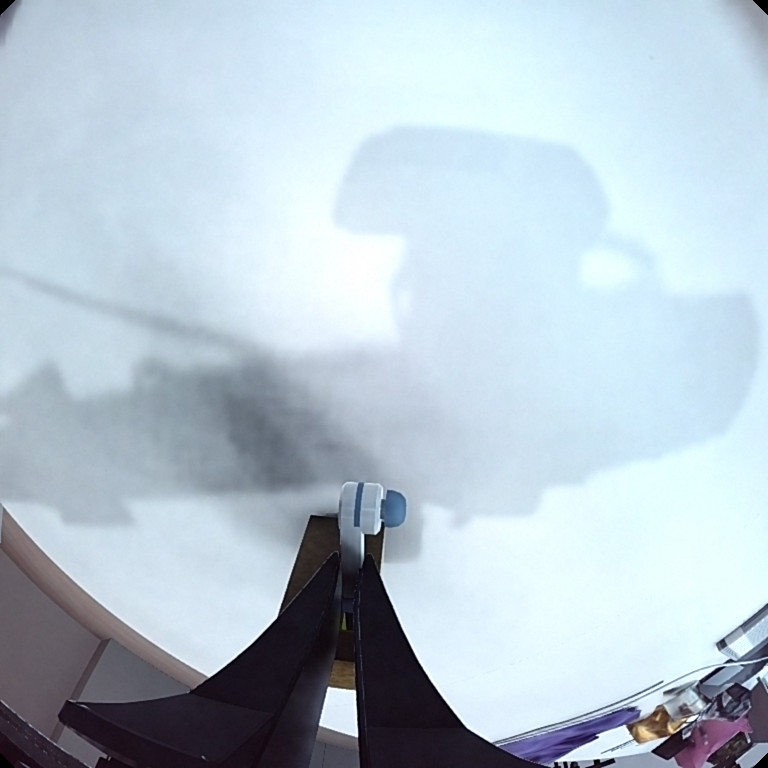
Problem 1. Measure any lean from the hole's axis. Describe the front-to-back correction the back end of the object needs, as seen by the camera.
Leaning toward the camera
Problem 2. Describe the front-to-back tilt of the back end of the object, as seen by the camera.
Leaning away from the camera
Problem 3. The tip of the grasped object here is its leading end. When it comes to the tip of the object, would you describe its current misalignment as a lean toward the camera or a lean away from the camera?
Toward
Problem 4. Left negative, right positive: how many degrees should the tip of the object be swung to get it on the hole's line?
2°
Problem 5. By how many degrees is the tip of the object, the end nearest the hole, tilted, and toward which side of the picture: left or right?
2° to the left
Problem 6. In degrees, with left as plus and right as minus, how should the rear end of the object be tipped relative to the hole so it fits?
+2°
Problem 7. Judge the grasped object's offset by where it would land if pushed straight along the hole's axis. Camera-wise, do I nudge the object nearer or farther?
nearer
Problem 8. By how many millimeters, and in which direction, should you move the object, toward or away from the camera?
1.0 mm toward the camera
